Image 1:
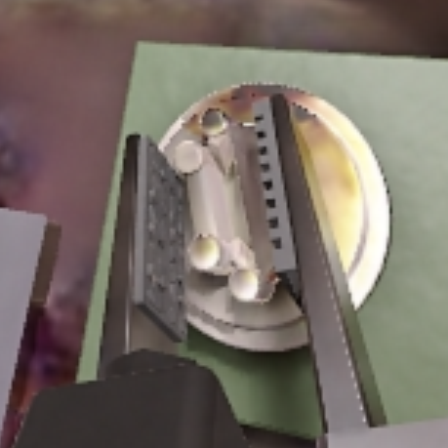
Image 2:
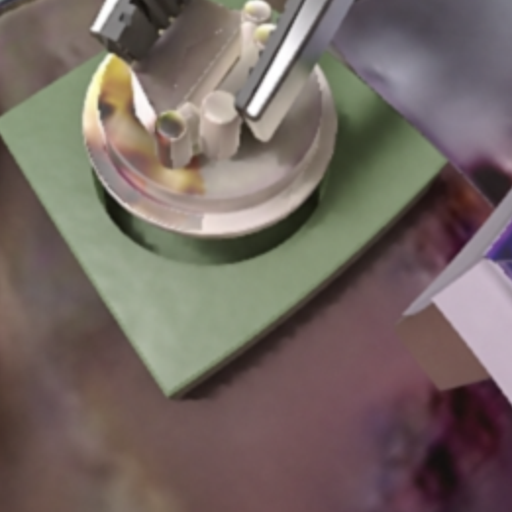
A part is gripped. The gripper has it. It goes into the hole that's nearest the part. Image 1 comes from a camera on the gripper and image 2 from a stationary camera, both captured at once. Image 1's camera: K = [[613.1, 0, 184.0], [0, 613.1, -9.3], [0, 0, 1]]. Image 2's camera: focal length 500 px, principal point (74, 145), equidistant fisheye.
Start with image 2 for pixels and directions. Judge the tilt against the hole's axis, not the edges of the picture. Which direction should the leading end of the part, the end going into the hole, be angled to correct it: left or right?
right
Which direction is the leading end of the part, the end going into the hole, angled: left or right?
left
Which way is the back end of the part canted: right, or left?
It's canted right.
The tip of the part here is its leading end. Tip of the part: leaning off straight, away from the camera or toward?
Away
